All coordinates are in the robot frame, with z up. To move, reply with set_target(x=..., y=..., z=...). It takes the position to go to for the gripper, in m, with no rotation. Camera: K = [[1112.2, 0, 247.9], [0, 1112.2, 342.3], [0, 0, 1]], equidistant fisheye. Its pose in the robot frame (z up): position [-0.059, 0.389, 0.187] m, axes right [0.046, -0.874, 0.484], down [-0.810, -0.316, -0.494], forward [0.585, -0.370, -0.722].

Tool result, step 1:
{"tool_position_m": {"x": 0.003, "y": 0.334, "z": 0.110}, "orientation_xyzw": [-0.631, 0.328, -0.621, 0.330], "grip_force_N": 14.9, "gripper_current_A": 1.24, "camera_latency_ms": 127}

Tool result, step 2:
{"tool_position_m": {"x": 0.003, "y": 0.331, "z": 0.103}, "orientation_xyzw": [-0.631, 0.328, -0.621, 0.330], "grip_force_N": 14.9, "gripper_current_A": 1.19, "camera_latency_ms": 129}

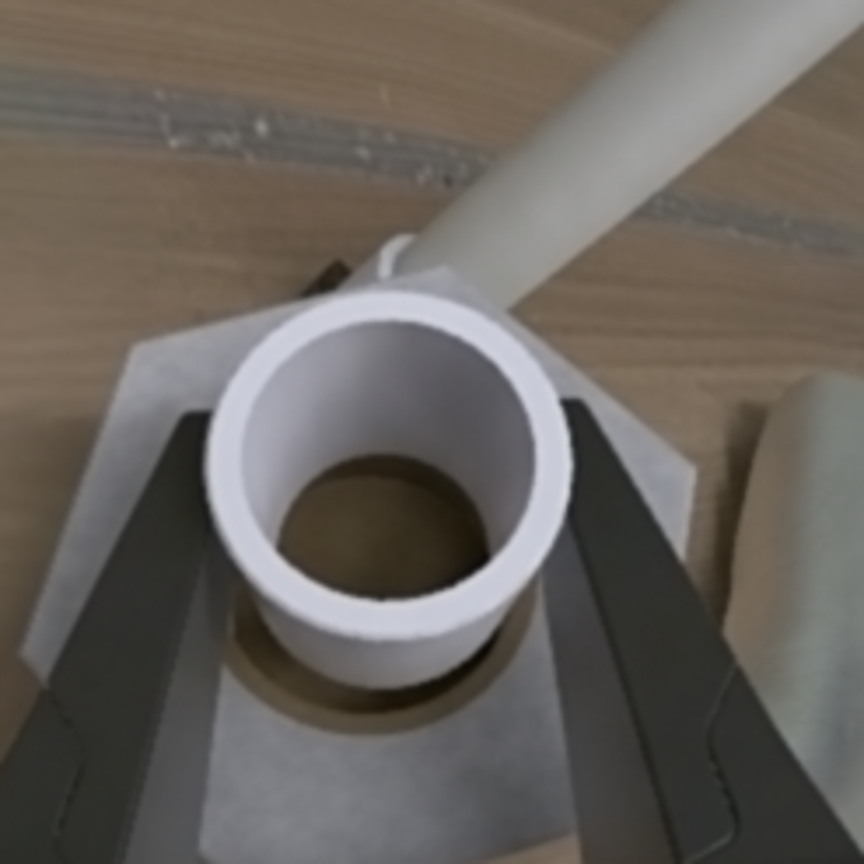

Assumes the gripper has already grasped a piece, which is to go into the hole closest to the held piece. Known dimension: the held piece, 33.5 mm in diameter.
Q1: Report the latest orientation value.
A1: [-0.631, 0.328, -0.621, 0.330]
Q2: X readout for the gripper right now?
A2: 0.003 m
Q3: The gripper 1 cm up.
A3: set_target(x=0.003, y=0.331, z=0.113)
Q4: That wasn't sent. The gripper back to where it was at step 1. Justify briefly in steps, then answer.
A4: Now at {"x": 0.003, "y": 0.331, "z": 0.103}
Move by {"x": 0.000, "y": 0.003, "z": 0.007}
x: 0.003 + 0.000 = 0.003
y: 0.331 + 0.003 = 0.334
z: 0.103 + 0.007 = 0.110
Answer: set_target(x=0.003, y=0.334, z=0.110)
